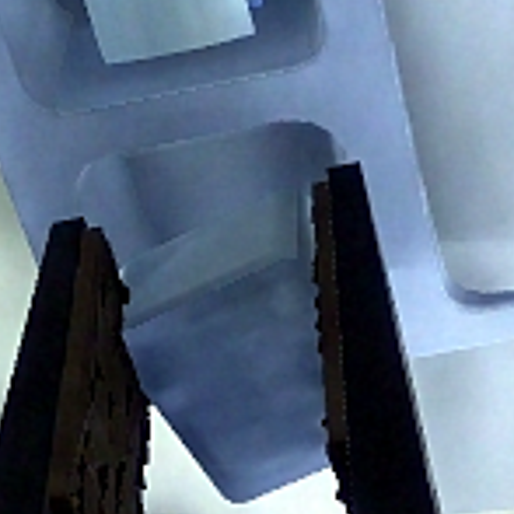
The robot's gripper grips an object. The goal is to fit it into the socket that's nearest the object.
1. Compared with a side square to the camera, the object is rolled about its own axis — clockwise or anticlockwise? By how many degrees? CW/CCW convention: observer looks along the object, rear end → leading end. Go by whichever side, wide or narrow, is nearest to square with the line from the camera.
30 deg anticlockwise

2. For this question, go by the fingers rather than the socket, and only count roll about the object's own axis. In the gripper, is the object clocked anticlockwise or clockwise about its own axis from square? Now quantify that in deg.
16 deg anticlockwise
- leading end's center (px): (264, 307)
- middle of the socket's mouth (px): (227, 246)
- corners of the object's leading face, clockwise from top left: (113, 261), (298, 174), (410, 351), (234, 428)
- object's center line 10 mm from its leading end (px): (263, 352)
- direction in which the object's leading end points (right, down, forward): [-0.03, -0.49, 0.87]
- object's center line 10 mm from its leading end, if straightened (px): (265, 356)
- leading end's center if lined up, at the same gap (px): (225, 307)
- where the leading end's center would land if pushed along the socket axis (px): (264, 246)
